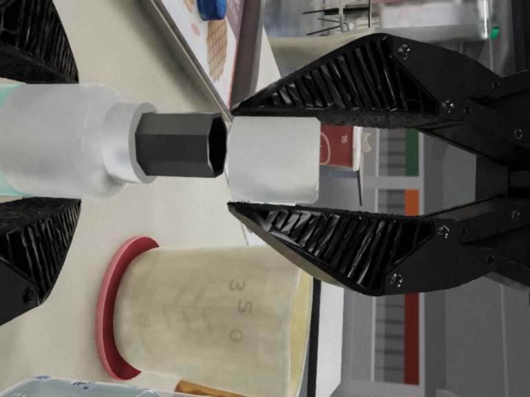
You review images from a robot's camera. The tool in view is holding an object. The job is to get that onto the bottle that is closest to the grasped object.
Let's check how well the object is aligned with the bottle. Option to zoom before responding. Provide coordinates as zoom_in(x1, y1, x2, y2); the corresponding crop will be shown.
zoom_in(190, 70, 350, 230)
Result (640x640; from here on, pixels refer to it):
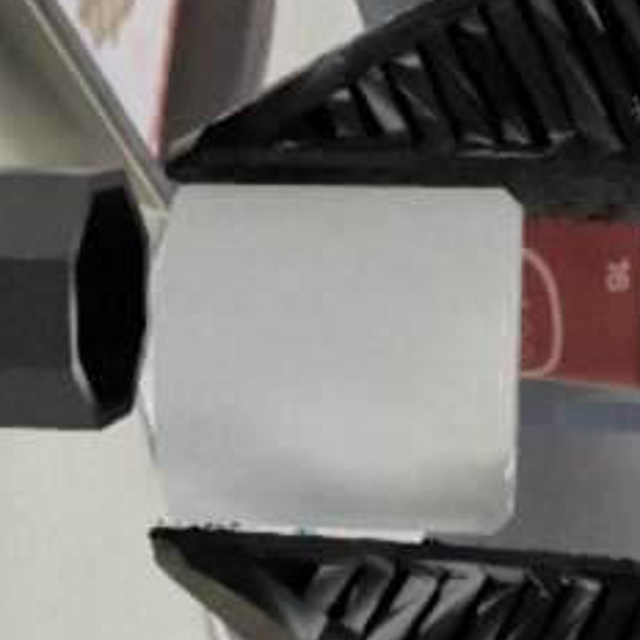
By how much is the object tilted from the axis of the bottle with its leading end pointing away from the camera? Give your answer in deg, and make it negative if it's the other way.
-6
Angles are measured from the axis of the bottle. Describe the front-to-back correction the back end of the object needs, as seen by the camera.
Leaning toward the camera
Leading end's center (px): (185, 355)
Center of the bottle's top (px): (112, 298)
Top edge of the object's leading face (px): (188, 184)
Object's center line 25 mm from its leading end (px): (499, 363)
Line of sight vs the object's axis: 80°
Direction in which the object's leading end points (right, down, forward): [-0.99, -0.03, 0.12]
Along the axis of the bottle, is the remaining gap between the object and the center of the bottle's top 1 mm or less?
No
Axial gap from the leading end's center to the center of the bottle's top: 6.2 mm
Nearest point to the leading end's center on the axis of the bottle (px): (186, 300)
